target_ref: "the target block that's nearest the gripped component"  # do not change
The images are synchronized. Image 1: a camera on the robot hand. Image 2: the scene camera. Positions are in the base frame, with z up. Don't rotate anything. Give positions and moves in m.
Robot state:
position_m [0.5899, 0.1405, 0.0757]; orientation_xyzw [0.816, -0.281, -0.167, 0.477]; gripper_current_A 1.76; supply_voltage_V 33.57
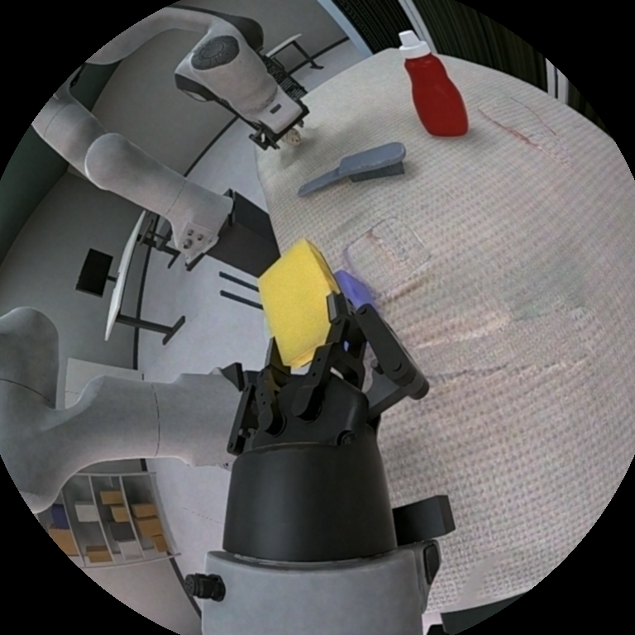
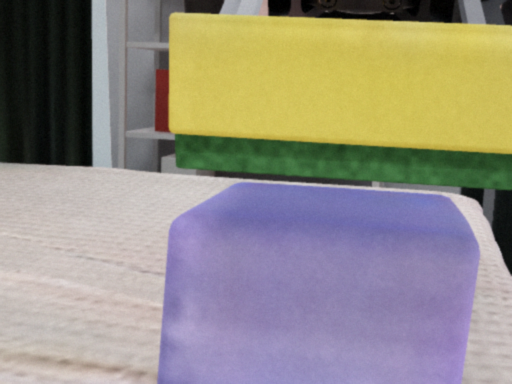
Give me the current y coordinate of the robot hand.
0.1405 m
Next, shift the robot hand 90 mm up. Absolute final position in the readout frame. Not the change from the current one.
[0.5899, 0.1405, 0.1657]
